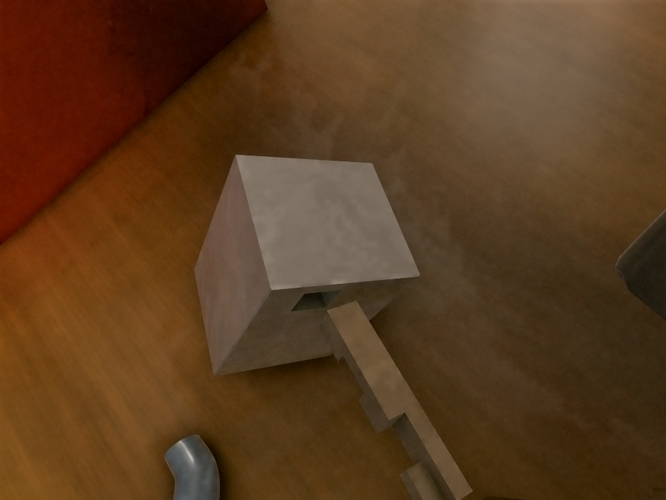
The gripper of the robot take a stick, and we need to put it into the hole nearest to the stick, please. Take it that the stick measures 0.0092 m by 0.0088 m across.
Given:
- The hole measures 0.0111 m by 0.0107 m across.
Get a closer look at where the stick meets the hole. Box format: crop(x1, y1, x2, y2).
crop(210, 260, 450, 500)
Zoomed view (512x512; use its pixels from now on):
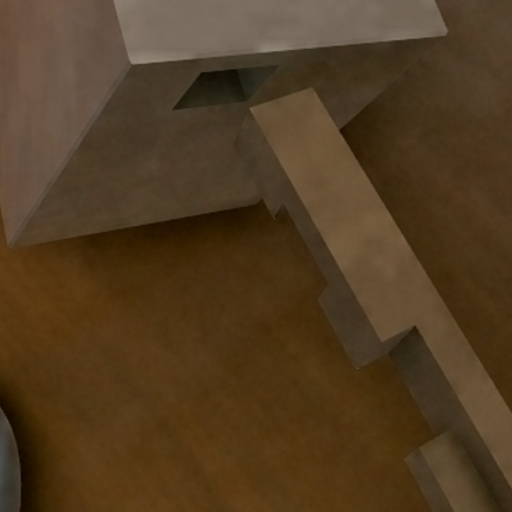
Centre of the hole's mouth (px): (225, 87)
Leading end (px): (272, 116)
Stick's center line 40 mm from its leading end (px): (447, 419)
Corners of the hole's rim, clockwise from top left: (201, 72), (280, 64), (246, 101), (171, 110)
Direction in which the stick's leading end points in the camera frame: [-0.46, -0.74, 0.48]
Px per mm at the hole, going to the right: 7.9

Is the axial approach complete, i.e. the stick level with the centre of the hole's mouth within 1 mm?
No
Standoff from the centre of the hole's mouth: 5 mm
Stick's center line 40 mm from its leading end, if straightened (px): (382, 451)
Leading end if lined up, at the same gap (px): (236, 124)
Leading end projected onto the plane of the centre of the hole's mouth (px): (260, 79)

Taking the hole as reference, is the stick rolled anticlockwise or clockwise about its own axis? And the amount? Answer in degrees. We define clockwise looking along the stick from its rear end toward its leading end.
Anticlockwise, 7°

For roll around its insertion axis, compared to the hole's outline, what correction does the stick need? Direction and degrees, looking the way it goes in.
Clockwise 7°

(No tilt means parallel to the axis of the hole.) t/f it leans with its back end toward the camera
true

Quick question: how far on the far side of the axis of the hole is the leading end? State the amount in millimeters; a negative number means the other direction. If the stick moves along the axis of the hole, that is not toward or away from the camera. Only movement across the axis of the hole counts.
1

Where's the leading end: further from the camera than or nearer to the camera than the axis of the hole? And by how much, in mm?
Further, 1 mm

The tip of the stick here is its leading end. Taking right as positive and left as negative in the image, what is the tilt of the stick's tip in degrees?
-11°

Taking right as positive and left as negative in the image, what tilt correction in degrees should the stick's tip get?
11°

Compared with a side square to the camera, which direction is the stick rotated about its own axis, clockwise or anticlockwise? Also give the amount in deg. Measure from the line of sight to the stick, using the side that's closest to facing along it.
Clockwise, 29°

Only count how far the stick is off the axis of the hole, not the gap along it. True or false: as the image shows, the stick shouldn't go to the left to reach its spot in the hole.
False

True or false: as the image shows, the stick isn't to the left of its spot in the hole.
True
